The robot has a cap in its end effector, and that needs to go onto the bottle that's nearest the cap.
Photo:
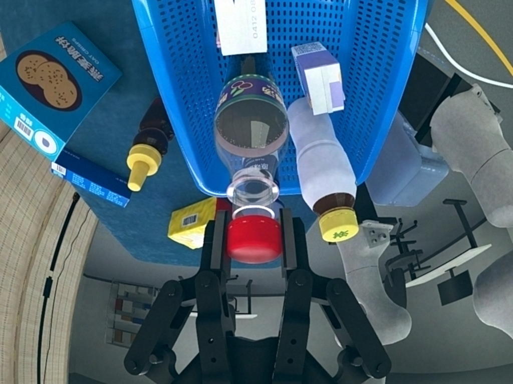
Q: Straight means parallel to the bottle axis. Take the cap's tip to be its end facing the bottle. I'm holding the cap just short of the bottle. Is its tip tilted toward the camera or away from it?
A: Away from the camera.
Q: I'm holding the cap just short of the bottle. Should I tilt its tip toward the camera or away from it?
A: Toward the camera.
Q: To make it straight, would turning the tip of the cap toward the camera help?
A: Yes
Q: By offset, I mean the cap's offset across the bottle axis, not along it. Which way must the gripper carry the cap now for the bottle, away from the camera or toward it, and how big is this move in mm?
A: Toward the camera, 3.0 mm.
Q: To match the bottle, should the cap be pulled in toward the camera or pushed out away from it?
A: Pulled in
